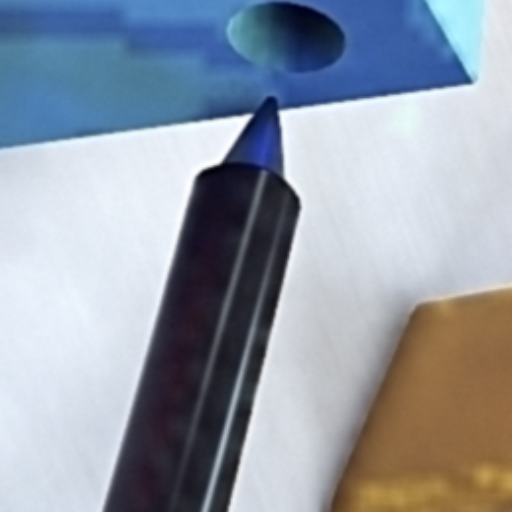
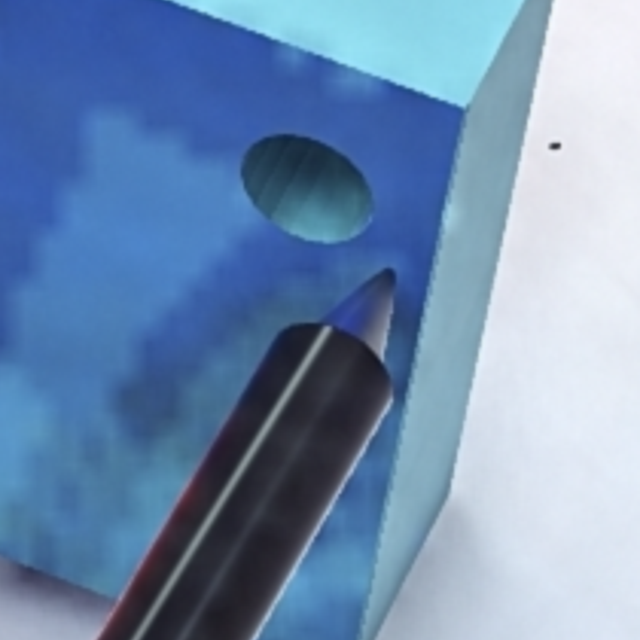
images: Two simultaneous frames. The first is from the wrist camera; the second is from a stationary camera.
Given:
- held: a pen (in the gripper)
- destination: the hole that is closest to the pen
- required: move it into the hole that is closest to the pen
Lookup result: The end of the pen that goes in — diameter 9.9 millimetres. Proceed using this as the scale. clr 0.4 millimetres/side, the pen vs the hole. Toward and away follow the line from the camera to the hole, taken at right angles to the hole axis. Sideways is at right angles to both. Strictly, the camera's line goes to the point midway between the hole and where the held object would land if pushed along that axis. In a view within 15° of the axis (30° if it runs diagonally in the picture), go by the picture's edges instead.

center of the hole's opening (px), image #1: (286, 38)
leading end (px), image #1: (271, 99)
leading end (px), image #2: (389, 272)
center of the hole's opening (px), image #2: (307, 188)
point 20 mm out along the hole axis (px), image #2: (209, 366)
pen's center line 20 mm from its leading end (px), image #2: (281, 459)
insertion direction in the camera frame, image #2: [0.34, -0.67, 0.66]
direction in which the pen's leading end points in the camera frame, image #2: [0.40, -0.70, 0.60]
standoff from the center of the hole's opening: 0.8 mm
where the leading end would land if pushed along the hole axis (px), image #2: (393, 265)
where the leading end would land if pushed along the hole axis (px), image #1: (272, 92)
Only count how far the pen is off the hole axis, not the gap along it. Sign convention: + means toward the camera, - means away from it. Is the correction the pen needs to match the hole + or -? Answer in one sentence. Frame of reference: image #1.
The correction is +.
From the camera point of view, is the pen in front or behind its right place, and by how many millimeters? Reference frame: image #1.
Behind, 8.9 mm
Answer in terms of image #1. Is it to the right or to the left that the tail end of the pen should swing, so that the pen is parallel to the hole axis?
right
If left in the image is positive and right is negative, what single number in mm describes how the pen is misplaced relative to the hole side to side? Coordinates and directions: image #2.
-8.5 mm
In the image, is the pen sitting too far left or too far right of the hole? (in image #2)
Right
